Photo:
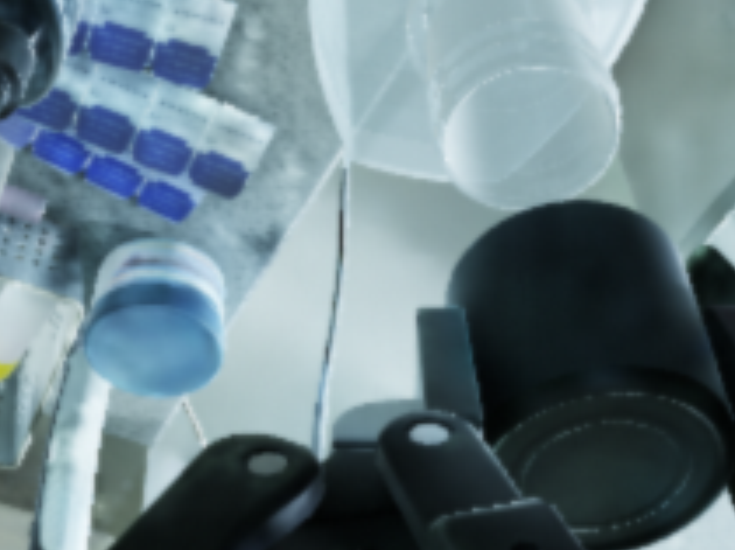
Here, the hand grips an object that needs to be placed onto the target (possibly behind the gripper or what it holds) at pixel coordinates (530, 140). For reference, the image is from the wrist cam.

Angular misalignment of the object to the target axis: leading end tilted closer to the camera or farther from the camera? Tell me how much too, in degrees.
6° farther

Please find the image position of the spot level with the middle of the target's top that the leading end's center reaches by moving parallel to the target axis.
(538, 184)

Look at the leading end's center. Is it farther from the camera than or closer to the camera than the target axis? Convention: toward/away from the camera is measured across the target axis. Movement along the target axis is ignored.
Farther

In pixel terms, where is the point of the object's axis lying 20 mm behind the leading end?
(582, 379)

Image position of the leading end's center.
(565, 296)

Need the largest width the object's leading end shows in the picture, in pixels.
242

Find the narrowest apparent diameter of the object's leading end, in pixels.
180

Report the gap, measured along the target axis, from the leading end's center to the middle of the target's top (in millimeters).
30.0

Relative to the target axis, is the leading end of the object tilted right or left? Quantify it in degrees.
1° right

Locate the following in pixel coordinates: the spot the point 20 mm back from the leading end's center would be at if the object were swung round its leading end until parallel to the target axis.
(586, 386)

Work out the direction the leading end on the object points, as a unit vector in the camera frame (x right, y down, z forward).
[-0.01, -0.61, 0.79]

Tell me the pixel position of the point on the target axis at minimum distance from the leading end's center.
(558, 251)

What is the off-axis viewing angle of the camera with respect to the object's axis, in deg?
41
